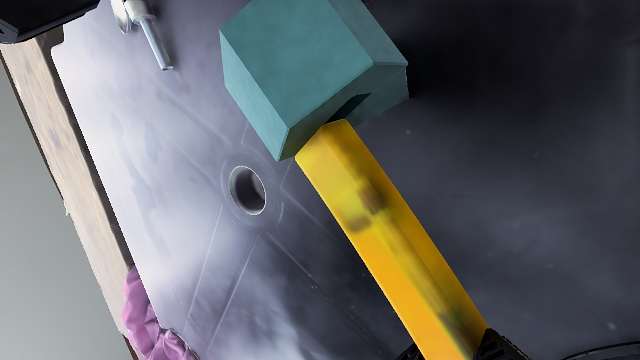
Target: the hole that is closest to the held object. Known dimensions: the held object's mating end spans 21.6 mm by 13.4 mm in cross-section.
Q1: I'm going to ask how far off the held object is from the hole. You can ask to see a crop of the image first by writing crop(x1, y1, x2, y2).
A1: crop(140, 30, 470, 360)
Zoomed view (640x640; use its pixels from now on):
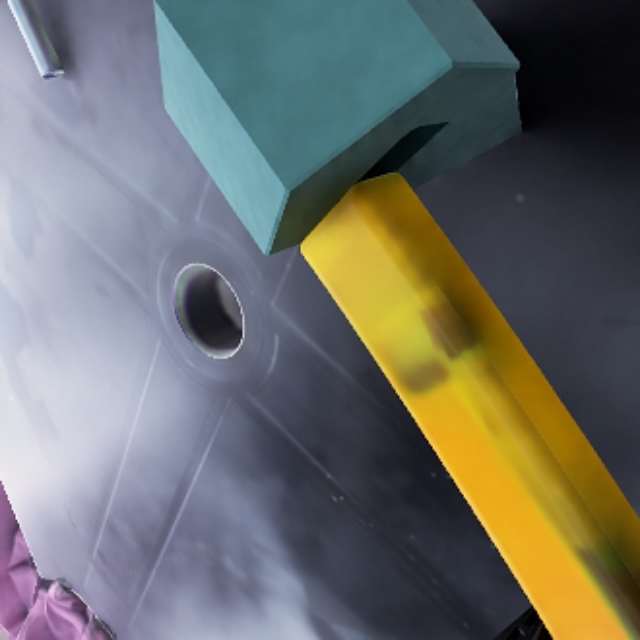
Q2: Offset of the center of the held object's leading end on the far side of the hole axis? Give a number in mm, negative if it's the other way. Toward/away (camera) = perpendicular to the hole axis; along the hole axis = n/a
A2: -3
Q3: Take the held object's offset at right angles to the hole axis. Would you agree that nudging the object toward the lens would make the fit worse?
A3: Yes
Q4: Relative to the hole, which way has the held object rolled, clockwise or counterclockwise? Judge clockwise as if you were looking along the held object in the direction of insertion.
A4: Counterclockwise
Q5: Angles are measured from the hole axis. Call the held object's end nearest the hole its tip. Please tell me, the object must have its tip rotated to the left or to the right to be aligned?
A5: To the left.
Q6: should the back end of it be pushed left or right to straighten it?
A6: right
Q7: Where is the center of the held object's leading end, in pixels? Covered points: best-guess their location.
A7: (342, 206)
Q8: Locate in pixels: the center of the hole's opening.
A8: (388, 166)
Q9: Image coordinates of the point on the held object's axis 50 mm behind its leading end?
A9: (496, 442)
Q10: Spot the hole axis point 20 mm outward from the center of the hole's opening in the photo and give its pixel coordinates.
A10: (451, 253)
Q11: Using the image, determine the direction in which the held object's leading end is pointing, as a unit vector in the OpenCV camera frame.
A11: [-0.54, -0.84, 0.09]
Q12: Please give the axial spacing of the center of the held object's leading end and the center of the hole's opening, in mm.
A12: 2 mm
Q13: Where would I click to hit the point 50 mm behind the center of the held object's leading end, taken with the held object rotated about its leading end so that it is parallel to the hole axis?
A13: (504, 436)
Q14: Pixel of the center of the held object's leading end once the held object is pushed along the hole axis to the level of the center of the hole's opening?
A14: (337, 198)
